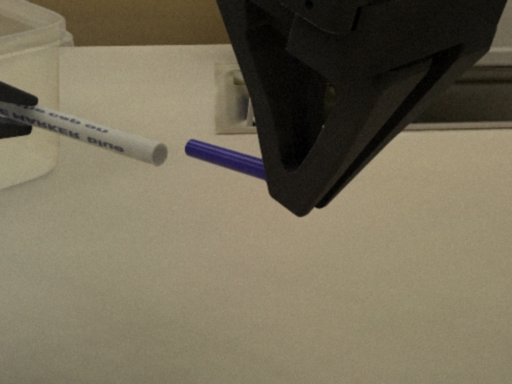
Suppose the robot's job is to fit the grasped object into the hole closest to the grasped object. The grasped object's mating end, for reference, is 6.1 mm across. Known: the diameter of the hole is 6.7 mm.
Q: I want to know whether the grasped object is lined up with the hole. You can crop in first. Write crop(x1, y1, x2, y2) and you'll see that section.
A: crop(130, 60, 290, 220)
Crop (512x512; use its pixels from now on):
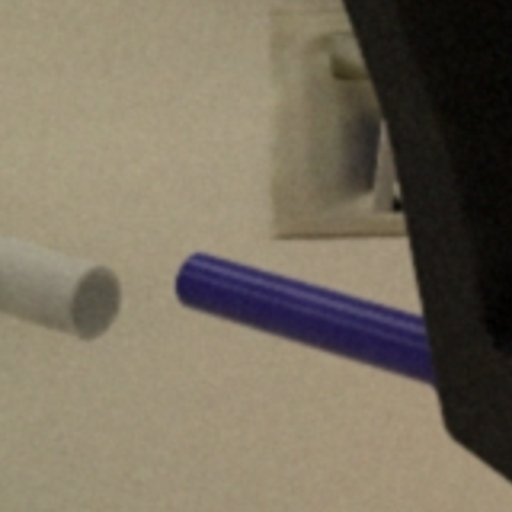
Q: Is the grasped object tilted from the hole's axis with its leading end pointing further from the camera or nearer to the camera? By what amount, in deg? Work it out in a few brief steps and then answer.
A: Leading end at (196, 280)
30 mm back along its center line: (407, 344)
If it were straight, that would be at (415, 348)
The difference has a component of 8.3 px nearer to the camera
At about 6.08 px/mm, that's 8.3 / 6.08 = 1.4 mm
Its back end leans asin(1.4 / 30) = 3° that way, so its leading end points further from the camera
Answer: 3 degrees further
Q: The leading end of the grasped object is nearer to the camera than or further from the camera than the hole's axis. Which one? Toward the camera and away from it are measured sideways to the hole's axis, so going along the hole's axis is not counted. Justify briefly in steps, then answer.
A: Leading end at (196, 280), hole at (94, 303)
Gap along the axis ≈ 15.1 mm
Pushed straight in, it lands at (92, 249)
Its miss has a component of 17.5 px nearer to the camera
Scale that way ≈ 6.27 px/mm
Offset = 17.5 / 6.27 = 2.8 mm
Answer: nearer
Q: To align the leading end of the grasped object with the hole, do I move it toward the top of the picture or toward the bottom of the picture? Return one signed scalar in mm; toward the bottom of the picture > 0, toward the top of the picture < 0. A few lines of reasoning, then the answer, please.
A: Leading end at (196, 280), hole at (94, 303)
Gap along the axis ≈ 15.1 mm
Pushed straight in, it lands at (92, 249)
Its miss has a component of 51.6 px toward the top of the picture
Scale that way ≈ 9.37 px/mm
Offset = 51.6 / 9.37 = 5.5 mm
Answer: 5.5
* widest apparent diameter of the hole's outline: 64 px
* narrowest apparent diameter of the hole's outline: 42 px
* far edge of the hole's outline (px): (114, 309)
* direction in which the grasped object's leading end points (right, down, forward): [-0.73, -0.23, 0.64]
